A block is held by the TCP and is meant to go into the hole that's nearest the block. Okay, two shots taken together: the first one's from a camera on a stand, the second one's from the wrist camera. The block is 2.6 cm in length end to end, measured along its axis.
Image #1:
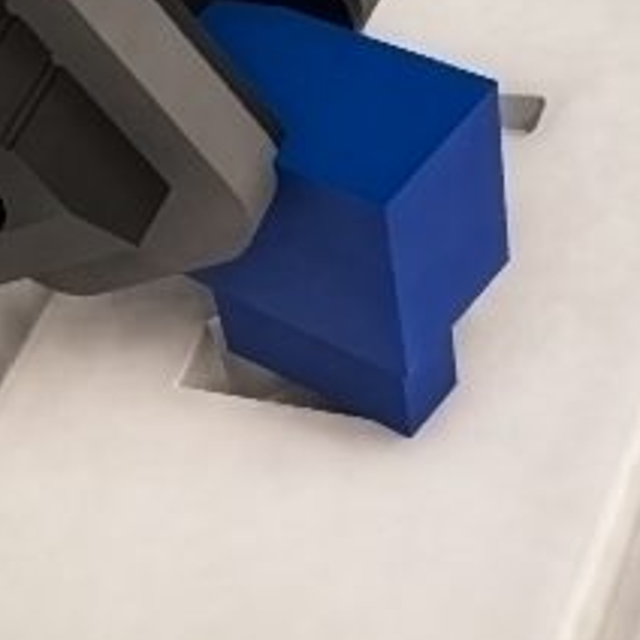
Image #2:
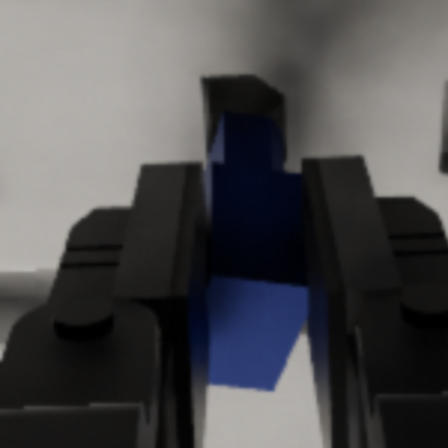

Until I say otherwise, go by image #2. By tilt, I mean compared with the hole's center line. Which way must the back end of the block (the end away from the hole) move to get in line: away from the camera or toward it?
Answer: Toward it
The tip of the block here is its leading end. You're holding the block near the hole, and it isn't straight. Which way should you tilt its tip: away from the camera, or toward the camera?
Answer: away
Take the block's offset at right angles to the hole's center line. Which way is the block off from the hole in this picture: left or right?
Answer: left
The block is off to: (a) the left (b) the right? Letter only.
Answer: a
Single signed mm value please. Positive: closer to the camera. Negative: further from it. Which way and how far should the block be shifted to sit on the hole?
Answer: 3.6
